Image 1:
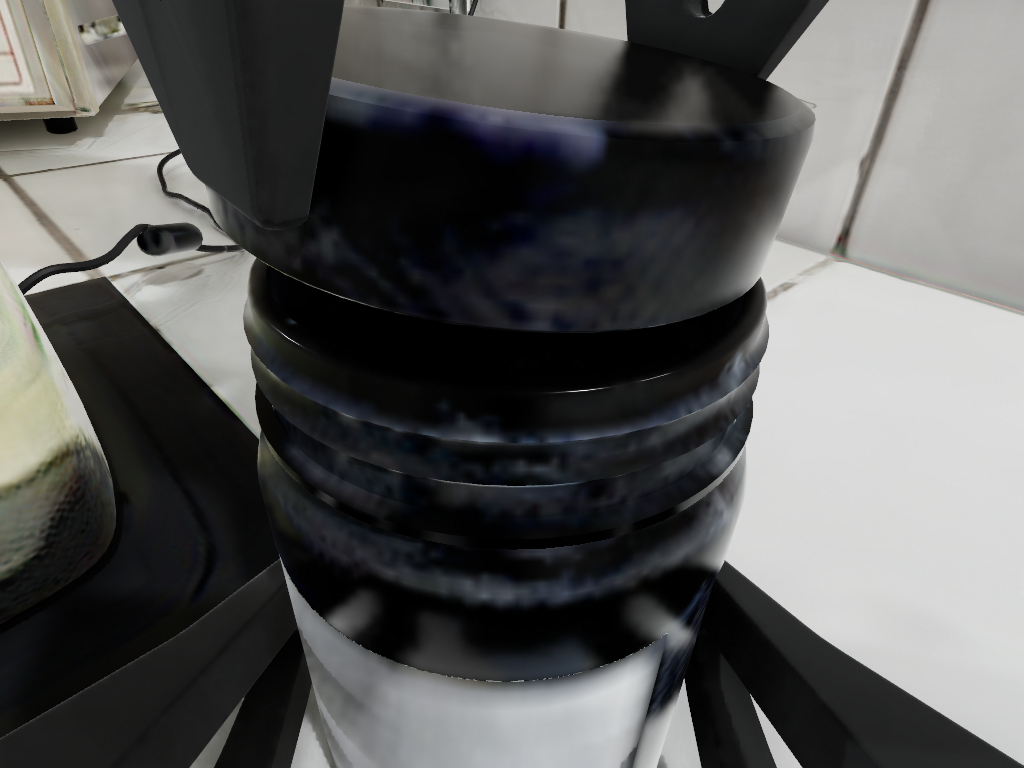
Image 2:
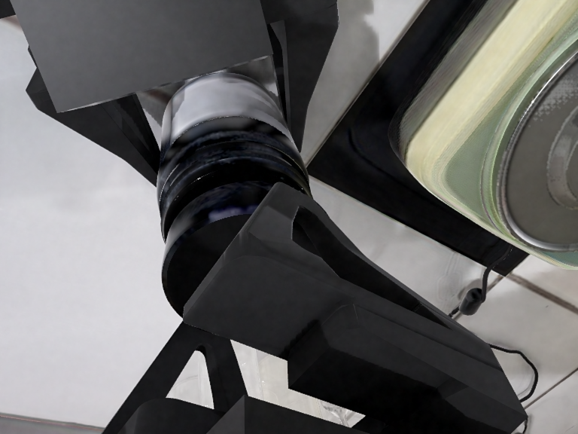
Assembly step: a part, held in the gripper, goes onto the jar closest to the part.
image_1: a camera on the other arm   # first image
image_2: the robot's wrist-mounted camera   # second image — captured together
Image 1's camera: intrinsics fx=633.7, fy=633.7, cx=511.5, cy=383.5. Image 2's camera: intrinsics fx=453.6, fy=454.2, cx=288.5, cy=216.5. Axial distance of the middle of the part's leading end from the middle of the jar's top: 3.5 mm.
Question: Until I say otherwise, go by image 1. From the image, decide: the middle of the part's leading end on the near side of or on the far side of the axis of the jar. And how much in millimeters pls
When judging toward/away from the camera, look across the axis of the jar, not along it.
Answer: far side, 8.4 mm
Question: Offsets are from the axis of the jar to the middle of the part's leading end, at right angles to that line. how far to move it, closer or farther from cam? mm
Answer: closer, 8.4 mm
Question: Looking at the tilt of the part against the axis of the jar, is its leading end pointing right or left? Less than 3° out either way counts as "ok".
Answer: left
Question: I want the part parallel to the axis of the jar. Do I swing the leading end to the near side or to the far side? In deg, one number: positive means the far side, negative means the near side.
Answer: -1
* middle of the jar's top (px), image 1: (507, 253)
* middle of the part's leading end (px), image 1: (496, 200)
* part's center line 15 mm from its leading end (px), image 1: (511, 67)
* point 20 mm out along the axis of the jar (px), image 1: (512, 61)
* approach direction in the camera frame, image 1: [-0.03, 0.83, 0.55]
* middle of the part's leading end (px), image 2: (253, 252)
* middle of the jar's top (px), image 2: (242, 231)
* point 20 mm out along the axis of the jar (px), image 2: (248, 266)
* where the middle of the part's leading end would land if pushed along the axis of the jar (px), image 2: (251, 246)
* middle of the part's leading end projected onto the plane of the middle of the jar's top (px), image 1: (496, 227)
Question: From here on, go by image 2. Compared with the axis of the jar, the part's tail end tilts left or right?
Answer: left
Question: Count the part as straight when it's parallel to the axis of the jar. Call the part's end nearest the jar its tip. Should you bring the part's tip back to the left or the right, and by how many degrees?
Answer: The left, 6°
